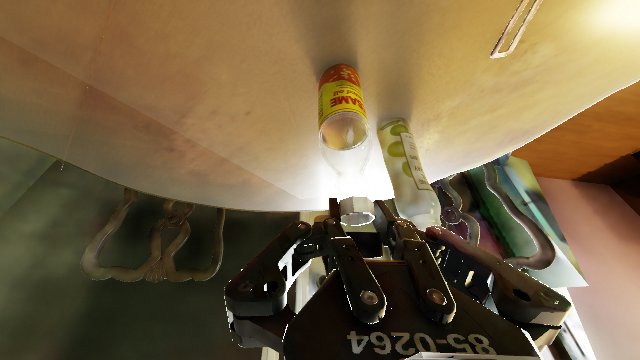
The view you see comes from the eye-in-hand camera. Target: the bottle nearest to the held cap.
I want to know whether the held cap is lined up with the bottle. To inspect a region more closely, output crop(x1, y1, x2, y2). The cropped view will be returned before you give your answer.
crop(320, 180, 420, 280)
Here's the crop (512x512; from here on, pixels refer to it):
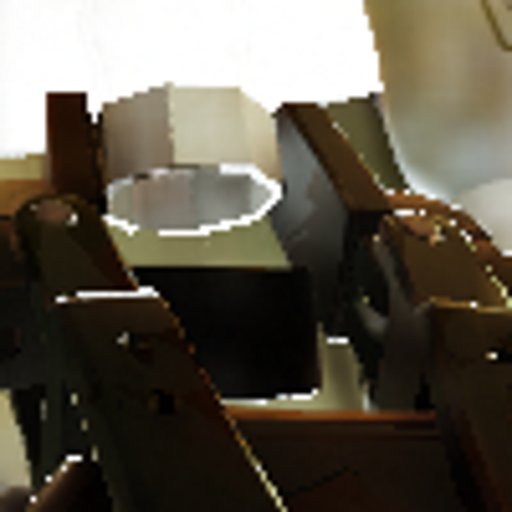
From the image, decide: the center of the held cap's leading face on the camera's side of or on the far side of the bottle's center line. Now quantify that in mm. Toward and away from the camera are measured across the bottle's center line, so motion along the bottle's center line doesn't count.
0 mm
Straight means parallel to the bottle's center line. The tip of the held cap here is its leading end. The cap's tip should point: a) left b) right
a
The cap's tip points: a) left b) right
b
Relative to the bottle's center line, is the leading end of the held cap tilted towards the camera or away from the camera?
towards
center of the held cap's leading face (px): (193, 265)
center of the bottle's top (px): (188, 201)
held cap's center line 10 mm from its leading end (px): (196, 333)
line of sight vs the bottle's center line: 69 deg
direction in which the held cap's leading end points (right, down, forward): [0.01, -0.96, 0.26]
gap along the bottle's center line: 10 mm
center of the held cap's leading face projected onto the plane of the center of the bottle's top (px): (186, 202)
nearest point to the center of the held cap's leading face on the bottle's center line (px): (196, 264)
